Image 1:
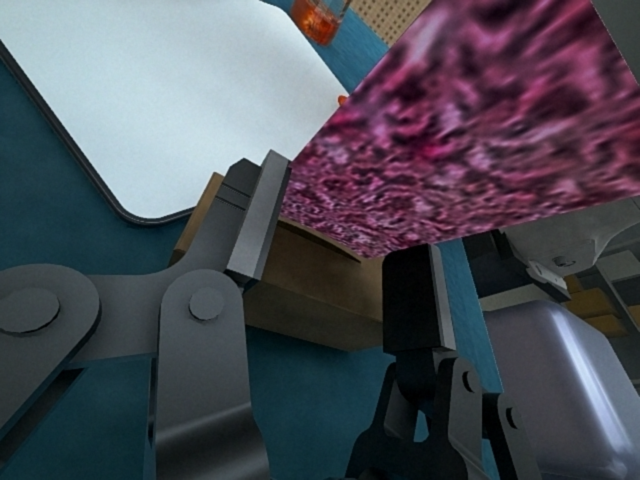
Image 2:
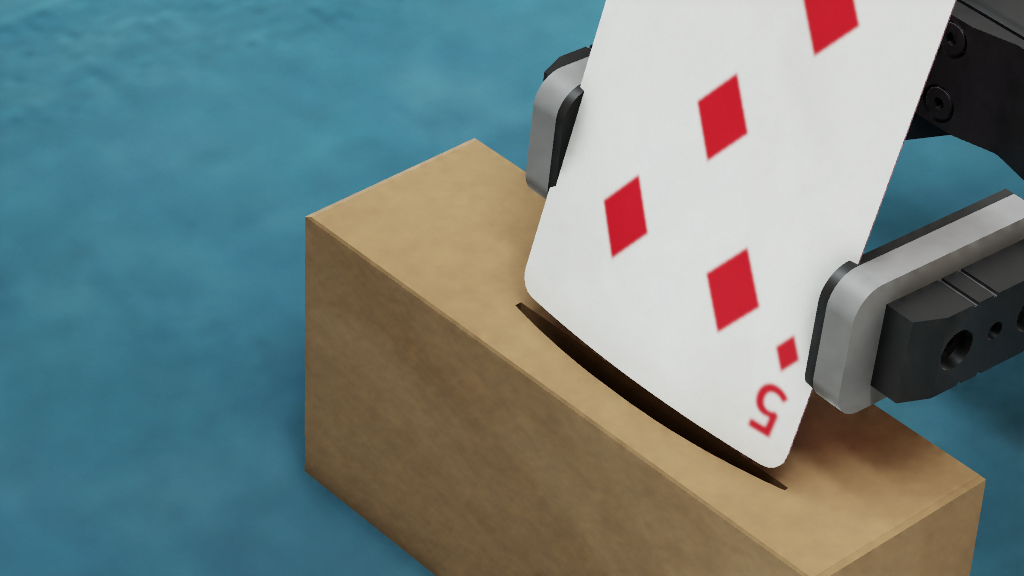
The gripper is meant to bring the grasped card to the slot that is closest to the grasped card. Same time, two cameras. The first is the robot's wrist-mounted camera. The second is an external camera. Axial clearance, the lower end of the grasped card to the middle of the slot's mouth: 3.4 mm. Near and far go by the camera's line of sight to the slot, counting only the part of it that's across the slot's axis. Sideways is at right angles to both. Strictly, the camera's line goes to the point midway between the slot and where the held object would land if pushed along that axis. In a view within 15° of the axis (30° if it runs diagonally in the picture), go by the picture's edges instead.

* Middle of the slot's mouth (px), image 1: [310, 236]
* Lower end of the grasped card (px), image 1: [315, 233]
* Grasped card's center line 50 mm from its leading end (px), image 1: [410, 188]
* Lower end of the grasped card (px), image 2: [639, 379]
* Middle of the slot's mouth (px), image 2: [640, 397]
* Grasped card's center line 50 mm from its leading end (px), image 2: [742, 75]
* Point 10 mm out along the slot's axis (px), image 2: [644, 343]
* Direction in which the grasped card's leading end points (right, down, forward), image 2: [-0.27, 0.86, 0.43]
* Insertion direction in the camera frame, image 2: [-0.04, 0.80, 0.60]
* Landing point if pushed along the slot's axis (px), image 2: [638, 397]
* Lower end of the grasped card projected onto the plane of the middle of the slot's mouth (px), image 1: [311, 236]

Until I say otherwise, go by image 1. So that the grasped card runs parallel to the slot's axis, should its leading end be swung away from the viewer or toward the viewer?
Toward

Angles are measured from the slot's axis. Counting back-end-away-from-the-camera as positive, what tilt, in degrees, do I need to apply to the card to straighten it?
15 degrees

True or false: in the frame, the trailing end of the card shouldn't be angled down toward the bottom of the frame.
True

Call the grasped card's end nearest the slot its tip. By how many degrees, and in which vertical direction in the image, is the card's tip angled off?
8° up

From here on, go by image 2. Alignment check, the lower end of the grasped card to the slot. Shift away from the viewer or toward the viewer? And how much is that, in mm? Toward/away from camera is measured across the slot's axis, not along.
0 mm
